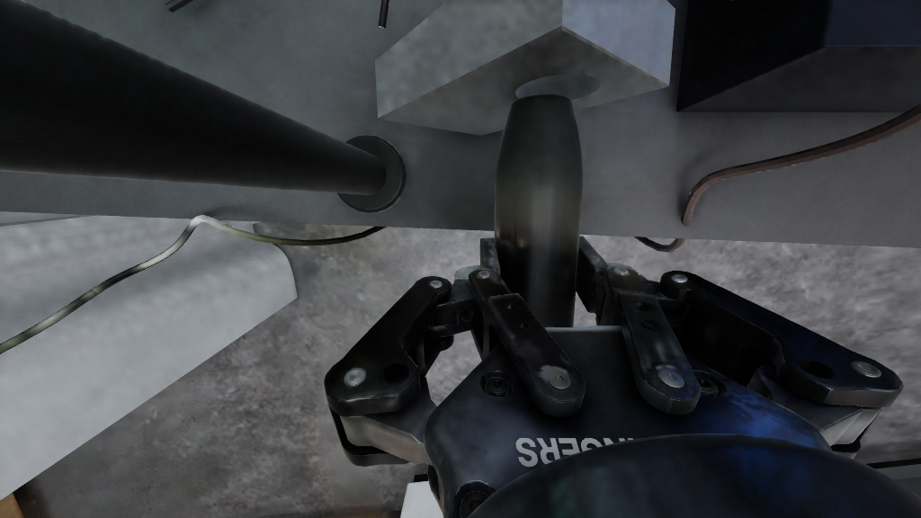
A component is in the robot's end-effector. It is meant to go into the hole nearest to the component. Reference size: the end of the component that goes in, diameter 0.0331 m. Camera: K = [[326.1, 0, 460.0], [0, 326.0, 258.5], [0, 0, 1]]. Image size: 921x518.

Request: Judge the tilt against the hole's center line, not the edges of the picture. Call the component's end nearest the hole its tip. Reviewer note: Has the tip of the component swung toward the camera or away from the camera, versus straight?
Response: The tip has swung 6° toward the camera.

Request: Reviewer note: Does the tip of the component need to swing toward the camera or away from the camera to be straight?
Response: The tip needs to swing 6° away from the camera.

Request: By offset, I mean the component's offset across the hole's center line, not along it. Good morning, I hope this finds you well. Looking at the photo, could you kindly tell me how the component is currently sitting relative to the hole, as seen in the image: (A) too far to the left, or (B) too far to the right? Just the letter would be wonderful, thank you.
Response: A
